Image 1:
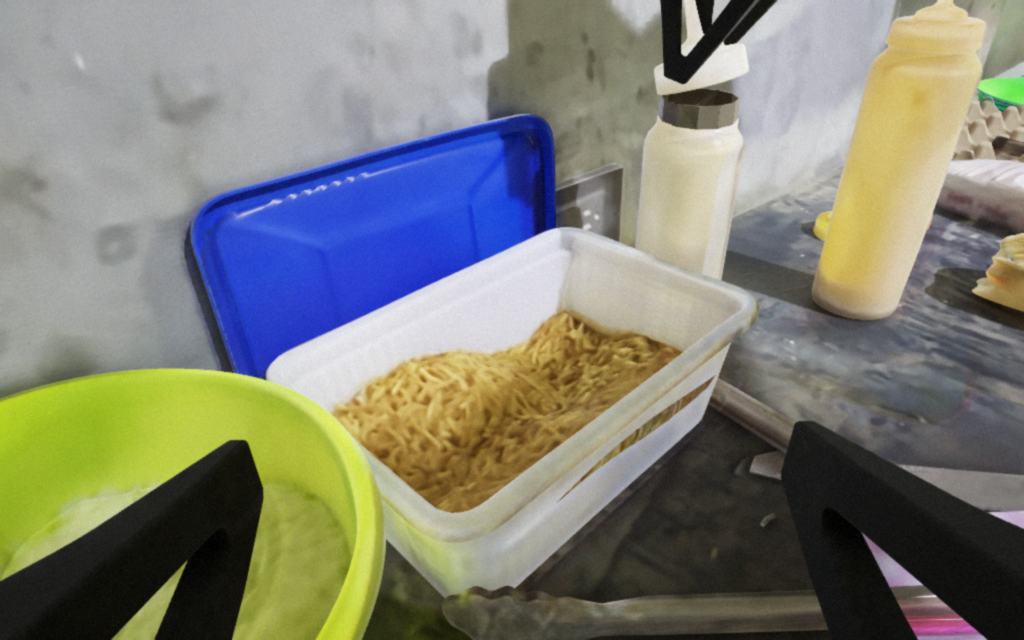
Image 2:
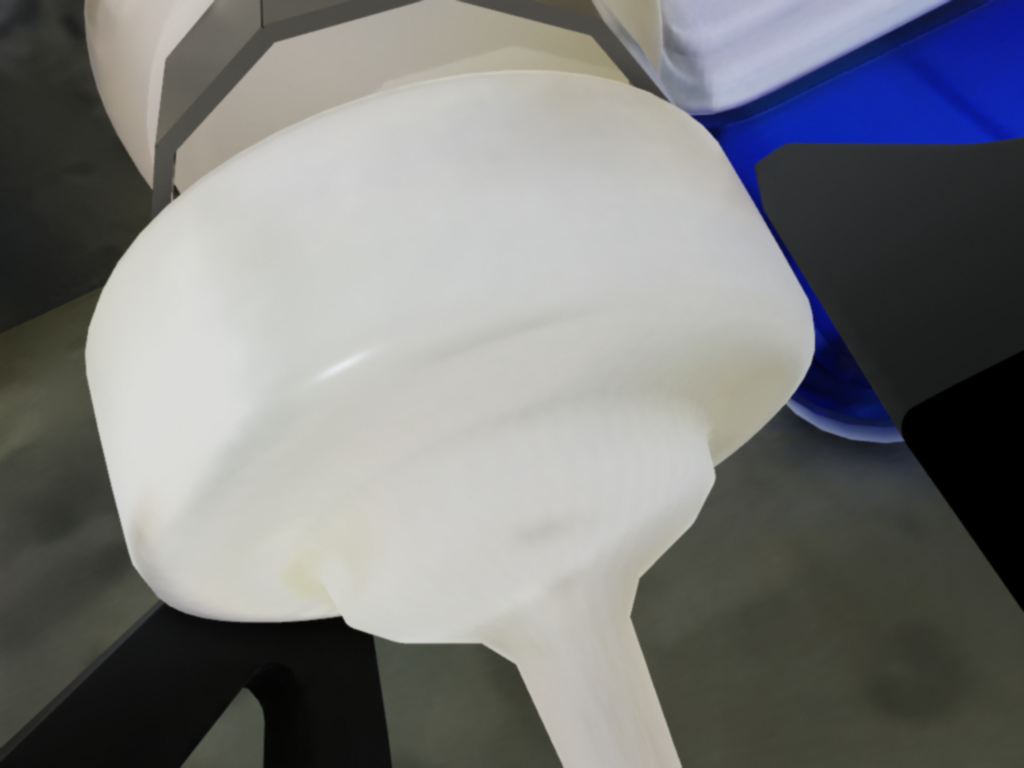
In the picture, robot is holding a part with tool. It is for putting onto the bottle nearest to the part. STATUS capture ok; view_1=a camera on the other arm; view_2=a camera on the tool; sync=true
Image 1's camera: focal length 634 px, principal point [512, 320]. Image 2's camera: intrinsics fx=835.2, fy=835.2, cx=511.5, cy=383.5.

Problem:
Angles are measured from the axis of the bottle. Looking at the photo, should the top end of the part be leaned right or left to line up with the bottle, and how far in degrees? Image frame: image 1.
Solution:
Right, 16°

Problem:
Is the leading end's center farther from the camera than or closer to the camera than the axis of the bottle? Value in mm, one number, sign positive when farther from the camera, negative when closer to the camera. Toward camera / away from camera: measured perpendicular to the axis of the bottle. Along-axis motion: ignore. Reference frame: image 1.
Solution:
0.4

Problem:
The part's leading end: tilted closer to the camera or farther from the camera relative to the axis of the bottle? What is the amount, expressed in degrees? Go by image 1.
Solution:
6° closer

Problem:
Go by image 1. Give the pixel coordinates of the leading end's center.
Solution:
[702, 83]

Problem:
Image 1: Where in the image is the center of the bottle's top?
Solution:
[699, 96]

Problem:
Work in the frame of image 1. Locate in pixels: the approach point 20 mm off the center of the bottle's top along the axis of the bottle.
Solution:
[703, 64]

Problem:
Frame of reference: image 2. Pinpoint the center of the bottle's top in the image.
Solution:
[436, 254]

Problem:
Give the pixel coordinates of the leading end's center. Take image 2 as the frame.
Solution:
[442, 316]

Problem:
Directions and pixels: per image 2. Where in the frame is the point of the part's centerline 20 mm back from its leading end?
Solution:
[528, 525]

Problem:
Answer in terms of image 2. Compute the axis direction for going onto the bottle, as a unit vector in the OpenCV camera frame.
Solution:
[-0.21, -0.74, 0.64]

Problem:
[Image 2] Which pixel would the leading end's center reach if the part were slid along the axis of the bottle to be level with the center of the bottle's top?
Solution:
[429, 254]

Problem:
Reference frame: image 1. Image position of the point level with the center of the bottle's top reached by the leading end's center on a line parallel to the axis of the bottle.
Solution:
[700, 96]

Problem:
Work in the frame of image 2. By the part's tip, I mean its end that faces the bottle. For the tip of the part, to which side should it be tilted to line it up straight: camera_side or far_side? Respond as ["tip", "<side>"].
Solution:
["tip", "far_side"]
